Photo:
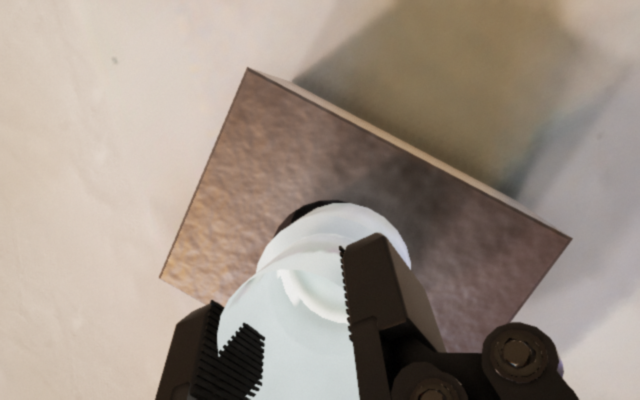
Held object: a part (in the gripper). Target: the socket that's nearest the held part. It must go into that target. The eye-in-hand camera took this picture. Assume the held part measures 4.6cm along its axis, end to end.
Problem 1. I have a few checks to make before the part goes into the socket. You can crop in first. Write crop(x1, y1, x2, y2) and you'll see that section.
crop(240, 120, 520, 400)
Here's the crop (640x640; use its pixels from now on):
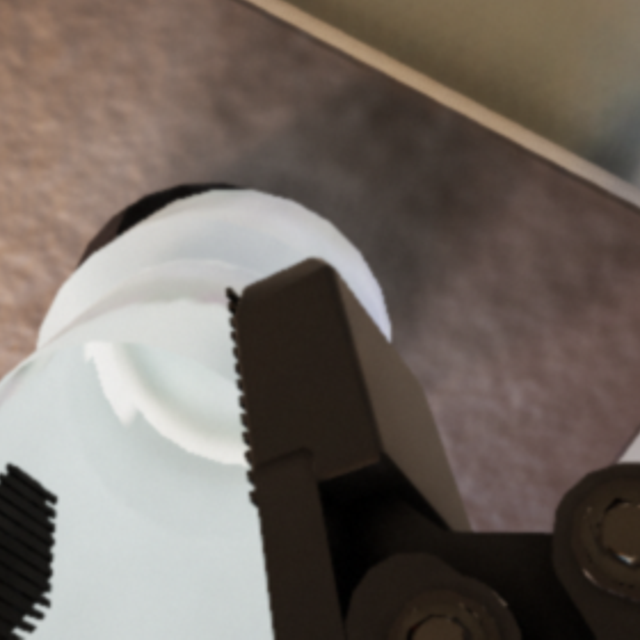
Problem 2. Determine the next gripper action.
Tilt the part's tail end 5.0° to the right, pivoting on its leading end. Move the part 3.8 mm to the left and 2.8 mm away from the viewer. Then guide it straight in.
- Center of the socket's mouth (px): (208,332)
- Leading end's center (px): (237,337)
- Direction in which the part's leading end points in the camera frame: [0.25, -0.17, 0.95]
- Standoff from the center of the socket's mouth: 4.8 mm
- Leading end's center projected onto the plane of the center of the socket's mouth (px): (242,323)
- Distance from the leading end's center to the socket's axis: 4.7 mm
